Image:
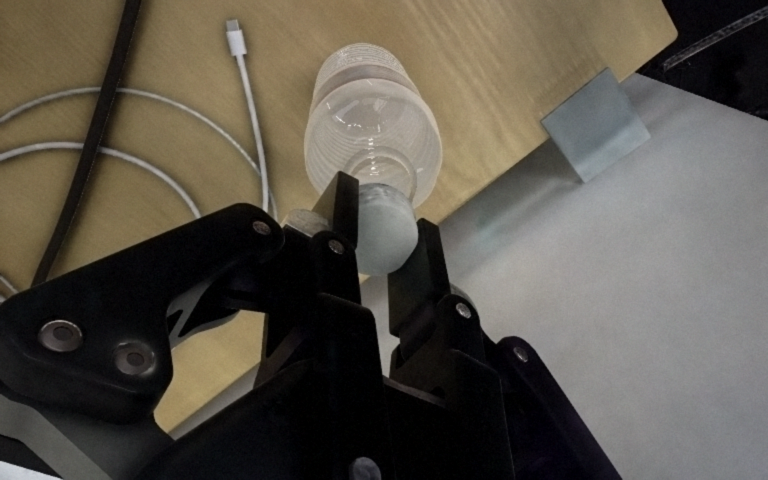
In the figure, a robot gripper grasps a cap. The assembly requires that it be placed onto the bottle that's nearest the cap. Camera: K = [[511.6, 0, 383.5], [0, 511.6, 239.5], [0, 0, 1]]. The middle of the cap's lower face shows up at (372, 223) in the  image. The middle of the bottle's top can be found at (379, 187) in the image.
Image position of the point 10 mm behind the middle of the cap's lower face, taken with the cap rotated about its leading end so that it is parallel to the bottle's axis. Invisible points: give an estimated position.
(374, 238)
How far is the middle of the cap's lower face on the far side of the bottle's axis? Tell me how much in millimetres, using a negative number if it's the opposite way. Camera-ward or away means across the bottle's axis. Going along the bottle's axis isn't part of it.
-2.0
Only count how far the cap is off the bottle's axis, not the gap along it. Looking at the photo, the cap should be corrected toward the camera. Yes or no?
No
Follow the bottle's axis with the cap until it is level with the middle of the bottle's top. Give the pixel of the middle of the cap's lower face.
(367, 184)
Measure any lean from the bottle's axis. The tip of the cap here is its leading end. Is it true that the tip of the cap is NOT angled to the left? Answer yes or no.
no
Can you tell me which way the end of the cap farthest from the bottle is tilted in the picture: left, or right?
Right
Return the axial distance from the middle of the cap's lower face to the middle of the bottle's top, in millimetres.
34.9
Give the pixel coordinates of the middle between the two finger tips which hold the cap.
(375, 218)
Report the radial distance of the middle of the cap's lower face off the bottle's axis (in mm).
4.8
